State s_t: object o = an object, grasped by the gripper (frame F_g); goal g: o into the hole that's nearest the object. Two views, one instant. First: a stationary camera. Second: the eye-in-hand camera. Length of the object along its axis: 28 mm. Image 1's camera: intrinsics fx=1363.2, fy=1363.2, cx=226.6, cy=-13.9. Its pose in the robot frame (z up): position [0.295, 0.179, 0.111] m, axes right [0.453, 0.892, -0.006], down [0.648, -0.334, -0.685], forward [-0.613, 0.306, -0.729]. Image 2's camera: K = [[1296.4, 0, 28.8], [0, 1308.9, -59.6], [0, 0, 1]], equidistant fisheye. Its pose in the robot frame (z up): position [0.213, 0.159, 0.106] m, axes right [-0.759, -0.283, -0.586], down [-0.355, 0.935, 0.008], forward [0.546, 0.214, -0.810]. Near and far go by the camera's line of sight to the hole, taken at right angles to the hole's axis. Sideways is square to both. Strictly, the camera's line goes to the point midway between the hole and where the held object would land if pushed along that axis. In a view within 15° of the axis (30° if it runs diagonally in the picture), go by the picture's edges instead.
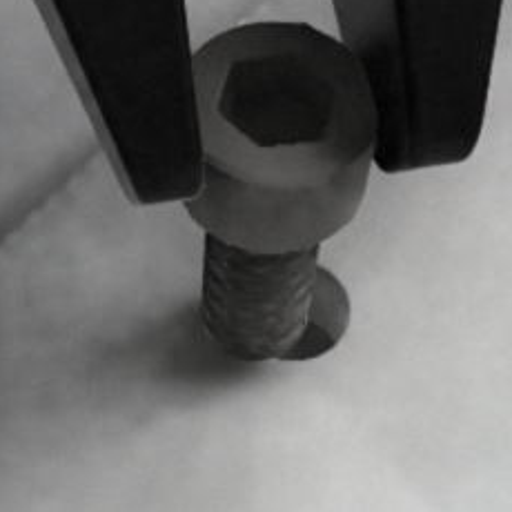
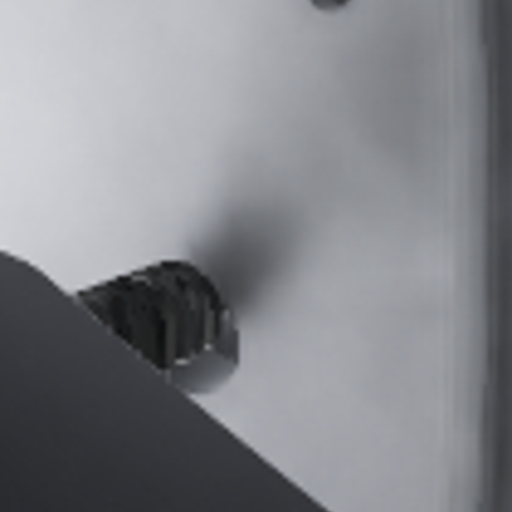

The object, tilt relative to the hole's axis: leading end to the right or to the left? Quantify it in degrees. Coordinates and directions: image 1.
Left, 2.5°

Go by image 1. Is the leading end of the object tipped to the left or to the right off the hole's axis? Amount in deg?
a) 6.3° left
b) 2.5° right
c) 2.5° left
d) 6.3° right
c

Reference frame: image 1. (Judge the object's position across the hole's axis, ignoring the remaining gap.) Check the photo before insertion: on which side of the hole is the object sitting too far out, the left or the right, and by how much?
The left, 3.0 mm

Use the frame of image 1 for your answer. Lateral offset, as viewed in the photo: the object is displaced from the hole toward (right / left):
Left

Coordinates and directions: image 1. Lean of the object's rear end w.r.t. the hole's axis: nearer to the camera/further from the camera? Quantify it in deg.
Nearer, 2.5°

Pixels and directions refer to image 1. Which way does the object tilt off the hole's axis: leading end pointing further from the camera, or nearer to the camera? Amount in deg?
Further, 2.5°

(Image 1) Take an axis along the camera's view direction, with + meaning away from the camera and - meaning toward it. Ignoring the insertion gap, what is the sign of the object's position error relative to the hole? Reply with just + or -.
-

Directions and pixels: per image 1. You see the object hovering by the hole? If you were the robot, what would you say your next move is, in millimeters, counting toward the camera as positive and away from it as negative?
-2.6 mm
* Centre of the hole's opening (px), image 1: (292, 308)
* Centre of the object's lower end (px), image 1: (253, 315)
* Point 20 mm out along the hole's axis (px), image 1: (300, 160)
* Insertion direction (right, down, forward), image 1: [0.01, 0.68, 0.73]
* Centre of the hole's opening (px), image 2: (190, 342)
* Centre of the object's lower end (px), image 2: (180, 308)
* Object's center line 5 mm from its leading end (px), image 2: (144, 323)
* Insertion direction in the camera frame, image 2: [0.59, -0.01, 0.81]
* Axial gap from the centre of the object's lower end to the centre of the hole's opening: 3.2 mm
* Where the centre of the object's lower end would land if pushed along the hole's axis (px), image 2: (199, 299)
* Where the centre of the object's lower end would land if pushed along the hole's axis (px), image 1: (253, 335)

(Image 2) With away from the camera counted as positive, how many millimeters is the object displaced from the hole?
-2.7 mm

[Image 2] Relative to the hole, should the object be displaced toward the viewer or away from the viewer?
Away from the viewer
